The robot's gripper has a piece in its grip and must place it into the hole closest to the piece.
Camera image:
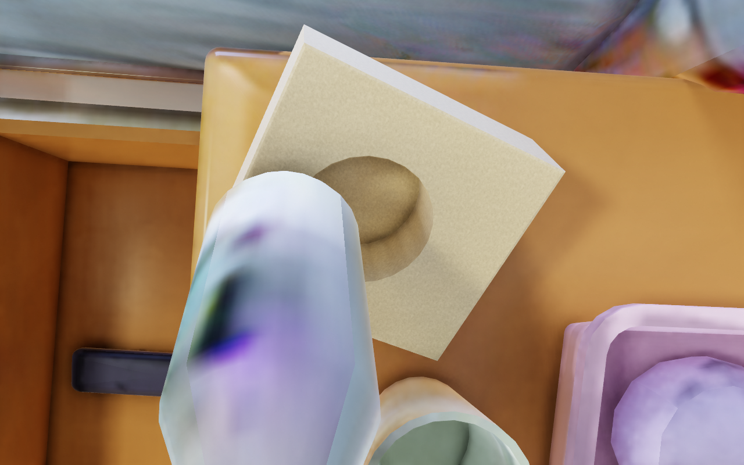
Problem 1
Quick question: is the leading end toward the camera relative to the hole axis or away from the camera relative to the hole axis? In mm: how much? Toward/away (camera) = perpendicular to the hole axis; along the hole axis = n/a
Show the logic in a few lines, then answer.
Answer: Leading end at (284, 229), hole at (363, 222)
Gap along the axis ≈ 20.0 mm
Pushed straight in, it lands at (286, 207)
Its miss has a component of 20.9 px toward the camera
Scale that way ≈ 2.13 px/mm
Offset = 20.9 / 2.13 = 9.8 mm
So: Toward, 9.8 mm
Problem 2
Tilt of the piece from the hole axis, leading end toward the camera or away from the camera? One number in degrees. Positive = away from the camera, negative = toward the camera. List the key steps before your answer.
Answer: If it were straight, the piece would be seen about 27° from end-on
It's seen about 32° from end-on
Its rear end leans 32 - 27 = 5° away from the camera, so its leading end points toward the camera
So: -5
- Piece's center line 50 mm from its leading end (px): (279, 313)
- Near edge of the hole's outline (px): (361, 155)
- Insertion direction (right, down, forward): [-0.10, -0.46, 0.88]
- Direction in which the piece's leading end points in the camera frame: [-0.09, -0.54, 0.84]
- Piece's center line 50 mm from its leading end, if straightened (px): (280, 302)
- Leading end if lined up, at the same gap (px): (368, 245)
